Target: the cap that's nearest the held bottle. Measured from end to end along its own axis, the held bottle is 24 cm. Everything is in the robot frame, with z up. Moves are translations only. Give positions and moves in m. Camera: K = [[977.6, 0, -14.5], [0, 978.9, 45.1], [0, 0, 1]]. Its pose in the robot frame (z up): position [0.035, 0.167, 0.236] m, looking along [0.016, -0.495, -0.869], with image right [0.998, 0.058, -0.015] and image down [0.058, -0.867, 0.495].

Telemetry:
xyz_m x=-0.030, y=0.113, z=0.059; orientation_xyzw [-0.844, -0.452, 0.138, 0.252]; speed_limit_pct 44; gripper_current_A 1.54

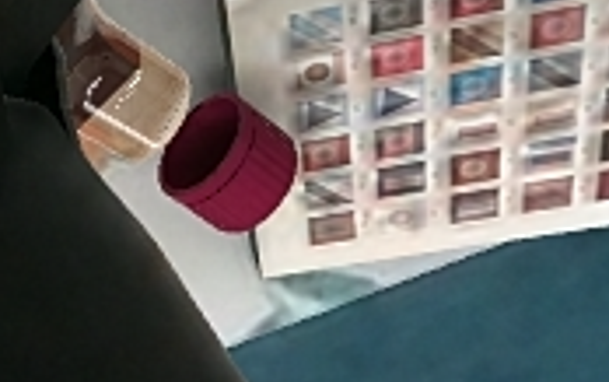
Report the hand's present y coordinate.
0.113
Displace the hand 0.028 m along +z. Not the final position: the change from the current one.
x=0.000, y=0.000, z=0.028
